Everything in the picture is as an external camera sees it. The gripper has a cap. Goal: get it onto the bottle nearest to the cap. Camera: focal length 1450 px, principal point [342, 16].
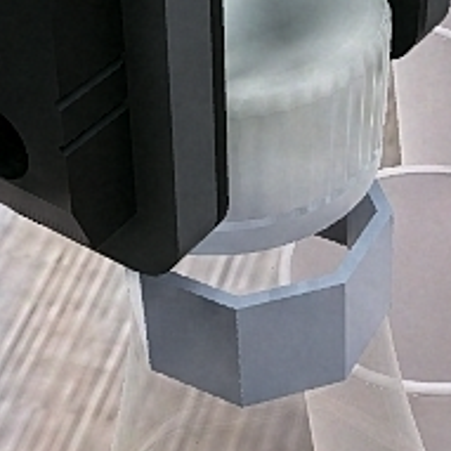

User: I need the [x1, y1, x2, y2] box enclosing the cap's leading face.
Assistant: [51, 52, 381, 256]

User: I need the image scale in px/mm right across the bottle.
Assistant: 10.6

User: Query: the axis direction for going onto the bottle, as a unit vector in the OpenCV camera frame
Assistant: [0.00, 0.80, 0.59]

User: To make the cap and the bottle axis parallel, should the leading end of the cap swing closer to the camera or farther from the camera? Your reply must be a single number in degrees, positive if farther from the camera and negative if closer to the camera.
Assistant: 3

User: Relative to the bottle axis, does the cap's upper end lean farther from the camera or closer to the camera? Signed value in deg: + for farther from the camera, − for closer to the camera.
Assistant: 3

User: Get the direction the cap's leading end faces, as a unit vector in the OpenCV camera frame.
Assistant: [-0.04, 0.84, 0.55]

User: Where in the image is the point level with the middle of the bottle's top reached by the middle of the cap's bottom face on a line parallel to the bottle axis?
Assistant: [220, 173]

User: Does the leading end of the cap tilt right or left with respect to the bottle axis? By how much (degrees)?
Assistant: 3° left

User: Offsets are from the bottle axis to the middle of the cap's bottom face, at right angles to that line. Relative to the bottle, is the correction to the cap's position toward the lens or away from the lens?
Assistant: Toward the lens

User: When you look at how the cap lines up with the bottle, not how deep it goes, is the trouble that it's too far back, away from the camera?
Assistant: Yes

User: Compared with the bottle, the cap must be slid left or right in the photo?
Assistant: Right

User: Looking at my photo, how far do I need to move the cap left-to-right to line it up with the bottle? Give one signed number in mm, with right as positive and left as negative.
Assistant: +3 mm

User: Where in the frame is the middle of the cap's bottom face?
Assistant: [218, 144]
